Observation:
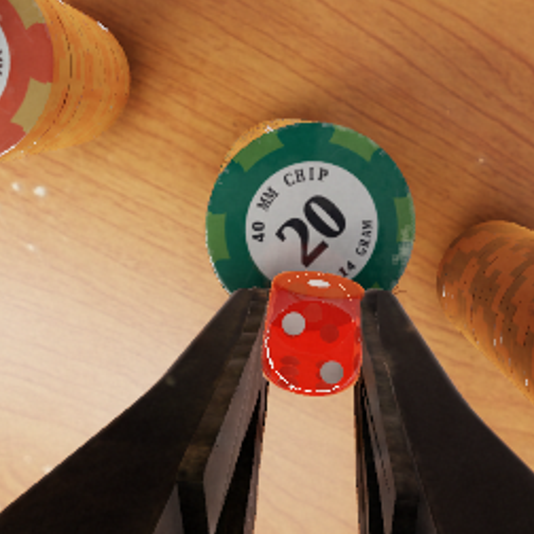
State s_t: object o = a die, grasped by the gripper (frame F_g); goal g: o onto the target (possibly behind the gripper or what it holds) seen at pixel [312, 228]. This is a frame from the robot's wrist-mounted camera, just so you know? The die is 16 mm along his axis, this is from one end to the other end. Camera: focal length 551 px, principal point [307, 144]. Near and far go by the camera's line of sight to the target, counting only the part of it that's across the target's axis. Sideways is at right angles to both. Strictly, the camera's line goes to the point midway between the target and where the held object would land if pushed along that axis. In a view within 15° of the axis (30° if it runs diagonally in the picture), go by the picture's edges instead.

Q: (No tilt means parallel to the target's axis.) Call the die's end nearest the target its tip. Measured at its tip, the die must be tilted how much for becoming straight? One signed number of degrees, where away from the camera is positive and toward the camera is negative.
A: -4°
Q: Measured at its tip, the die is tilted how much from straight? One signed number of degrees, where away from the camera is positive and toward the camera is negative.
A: +4°
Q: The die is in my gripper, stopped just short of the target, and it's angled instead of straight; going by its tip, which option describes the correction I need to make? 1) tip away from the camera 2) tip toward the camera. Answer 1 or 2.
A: 2
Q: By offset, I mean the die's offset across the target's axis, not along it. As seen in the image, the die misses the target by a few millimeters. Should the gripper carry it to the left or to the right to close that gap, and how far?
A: To the right, 6 mm
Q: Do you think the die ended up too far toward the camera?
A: No
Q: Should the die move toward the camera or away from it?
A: toward
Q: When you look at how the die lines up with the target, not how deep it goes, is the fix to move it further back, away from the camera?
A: No
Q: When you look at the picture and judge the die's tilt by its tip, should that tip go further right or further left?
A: The tip should go further left.
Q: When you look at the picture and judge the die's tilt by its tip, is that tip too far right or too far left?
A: The tip is too far right.
